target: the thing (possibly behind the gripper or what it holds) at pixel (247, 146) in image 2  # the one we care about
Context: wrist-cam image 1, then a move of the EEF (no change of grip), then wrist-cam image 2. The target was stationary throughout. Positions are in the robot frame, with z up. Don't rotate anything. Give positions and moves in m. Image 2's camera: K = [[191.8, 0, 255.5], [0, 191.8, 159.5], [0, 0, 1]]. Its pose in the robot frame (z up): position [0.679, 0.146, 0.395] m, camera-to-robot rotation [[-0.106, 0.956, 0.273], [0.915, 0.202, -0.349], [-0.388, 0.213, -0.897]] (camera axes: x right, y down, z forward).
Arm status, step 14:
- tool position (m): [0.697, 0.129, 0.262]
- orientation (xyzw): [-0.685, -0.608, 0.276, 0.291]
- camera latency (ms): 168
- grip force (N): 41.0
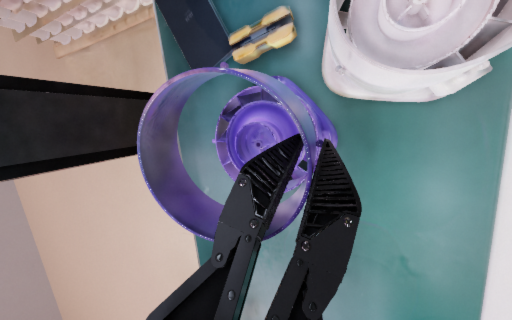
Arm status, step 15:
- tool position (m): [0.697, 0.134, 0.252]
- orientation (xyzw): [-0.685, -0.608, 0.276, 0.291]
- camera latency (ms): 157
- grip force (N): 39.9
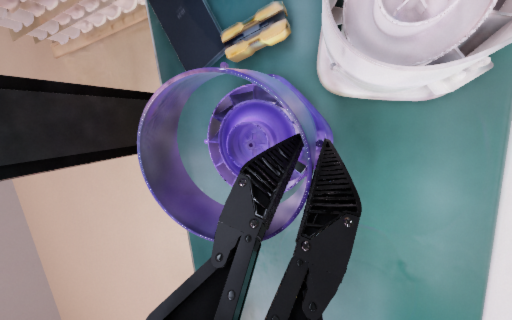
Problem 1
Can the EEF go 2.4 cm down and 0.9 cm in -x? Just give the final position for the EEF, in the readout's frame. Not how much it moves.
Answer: [0.688, 0.134, 0.228]
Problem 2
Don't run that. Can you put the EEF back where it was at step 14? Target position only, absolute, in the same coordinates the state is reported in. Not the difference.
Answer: [0.697, 0.129, 0.262]
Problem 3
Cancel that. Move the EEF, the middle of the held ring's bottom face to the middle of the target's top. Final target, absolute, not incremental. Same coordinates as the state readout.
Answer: [0.700, 0.127, 0.223]
